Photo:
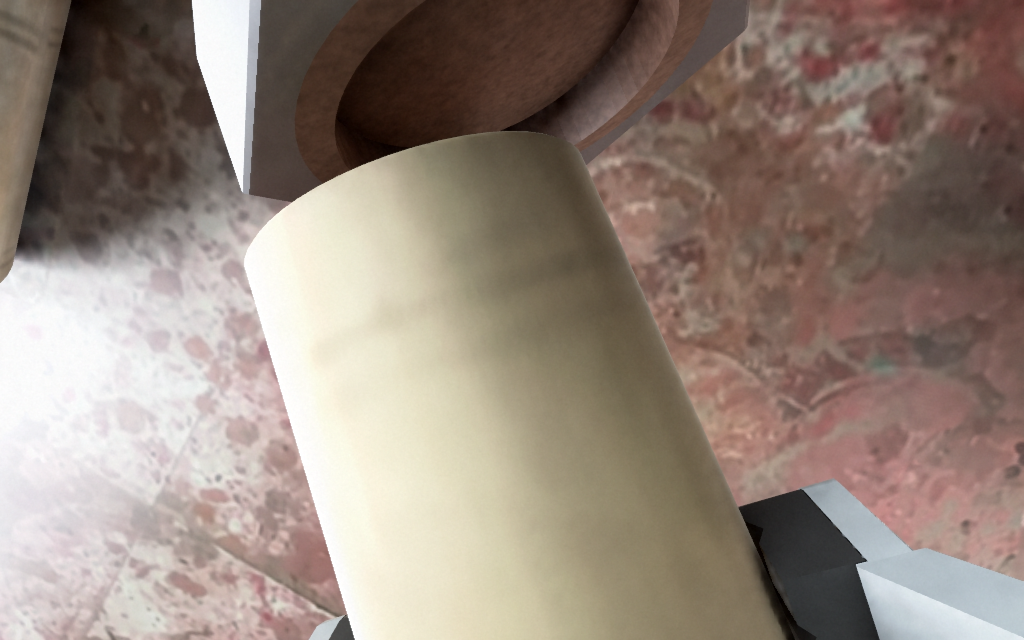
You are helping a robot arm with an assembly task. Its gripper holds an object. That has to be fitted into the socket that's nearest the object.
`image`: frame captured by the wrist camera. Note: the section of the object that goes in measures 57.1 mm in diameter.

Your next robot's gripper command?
Move the object 20.5 mm to the right. Then guide it straight in.

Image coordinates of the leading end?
(425, 224)

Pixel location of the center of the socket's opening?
(508, 108)

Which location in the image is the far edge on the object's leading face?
(454, 255)

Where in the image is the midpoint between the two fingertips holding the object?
(568, 582)

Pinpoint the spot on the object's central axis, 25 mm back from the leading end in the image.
(476, 361)

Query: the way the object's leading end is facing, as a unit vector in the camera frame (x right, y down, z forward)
[-0.35, -0.93, 0.05]

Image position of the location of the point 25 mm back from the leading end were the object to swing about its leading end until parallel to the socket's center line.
(476, 361)

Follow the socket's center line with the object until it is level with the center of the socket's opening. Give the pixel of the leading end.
(398, 153)

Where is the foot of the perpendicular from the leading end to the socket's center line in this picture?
(537, 179)
